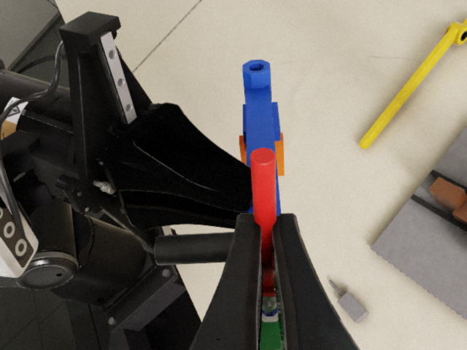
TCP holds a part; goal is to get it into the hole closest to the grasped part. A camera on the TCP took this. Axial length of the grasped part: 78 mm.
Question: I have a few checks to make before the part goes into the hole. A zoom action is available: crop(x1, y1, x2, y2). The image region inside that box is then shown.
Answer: crop(210, 230, 310, 330)
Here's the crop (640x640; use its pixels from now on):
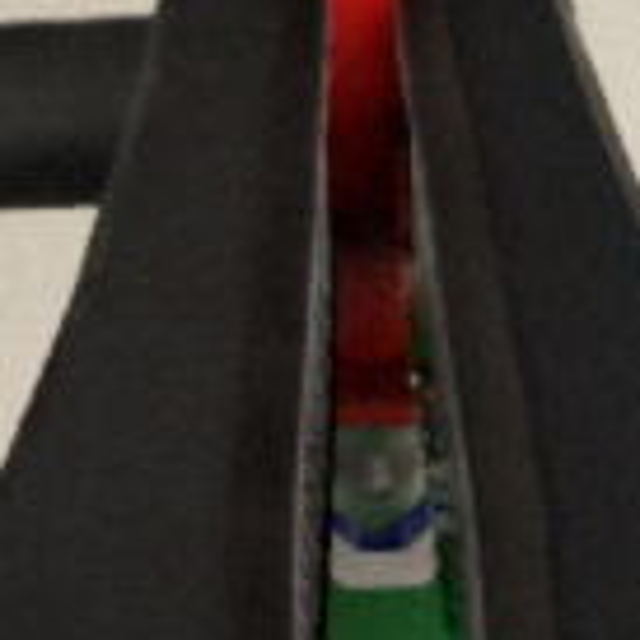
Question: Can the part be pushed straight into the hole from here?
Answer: No. Move the part 1.8 mm away from the camera. Then guide it straight in.
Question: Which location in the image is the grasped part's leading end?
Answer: (373, 505)
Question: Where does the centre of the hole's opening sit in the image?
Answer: (379, 501)
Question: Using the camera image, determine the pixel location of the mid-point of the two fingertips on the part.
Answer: (361, 42)
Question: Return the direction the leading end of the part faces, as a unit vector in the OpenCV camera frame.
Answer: [0.07, 0.71, 0.70]
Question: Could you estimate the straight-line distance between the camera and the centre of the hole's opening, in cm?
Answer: 17.5 cm
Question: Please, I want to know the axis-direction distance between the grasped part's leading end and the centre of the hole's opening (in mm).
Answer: 3.0 mm
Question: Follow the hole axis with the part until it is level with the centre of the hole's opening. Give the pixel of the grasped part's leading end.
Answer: (375, 529)
